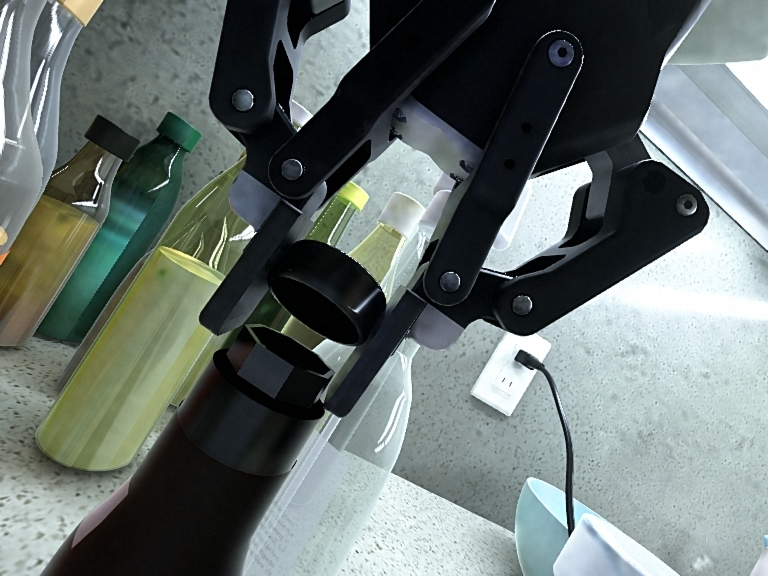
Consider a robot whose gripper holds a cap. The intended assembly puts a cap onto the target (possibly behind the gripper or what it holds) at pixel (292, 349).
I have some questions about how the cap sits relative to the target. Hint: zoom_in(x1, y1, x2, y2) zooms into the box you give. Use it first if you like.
zoom_in(220, 220, 420, 420)
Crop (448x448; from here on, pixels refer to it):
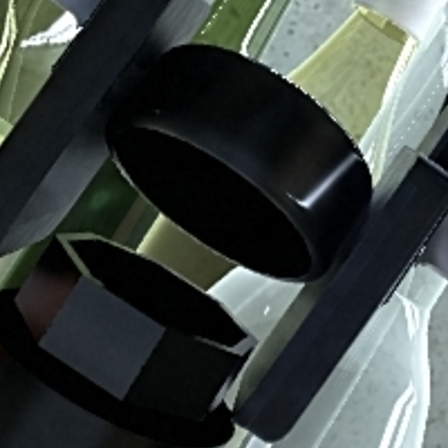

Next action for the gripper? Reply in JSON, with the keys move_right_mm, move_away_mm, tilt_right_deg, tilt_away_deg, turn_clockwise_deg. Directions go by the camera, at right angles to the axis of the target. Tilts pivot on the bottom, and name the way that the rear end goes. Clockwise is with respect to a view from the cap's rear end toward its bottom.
{"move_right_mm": 0.2, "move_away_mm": -2.9, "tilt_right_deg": -4, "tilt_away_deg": -26, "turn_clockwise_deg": 0}

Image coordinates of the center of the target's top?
(161, 290)

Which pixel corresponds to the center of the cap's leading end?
(211, 207)

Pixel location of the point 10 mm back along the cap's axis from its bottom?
(256, 147)

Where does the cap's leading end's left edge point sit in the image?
(100, 129)

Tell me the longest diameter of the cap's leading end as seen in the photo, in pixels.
270 px

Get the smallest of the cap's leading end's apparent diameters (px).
88 px

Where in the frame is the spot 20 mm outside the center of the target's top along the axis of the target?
(251, 146)

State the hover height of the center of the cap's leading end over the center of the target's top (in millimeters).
11.0 mm

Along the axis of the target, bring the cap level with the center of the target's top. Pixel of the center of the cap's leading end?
(162, 284)

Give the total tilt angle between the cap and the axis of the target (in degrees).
26°
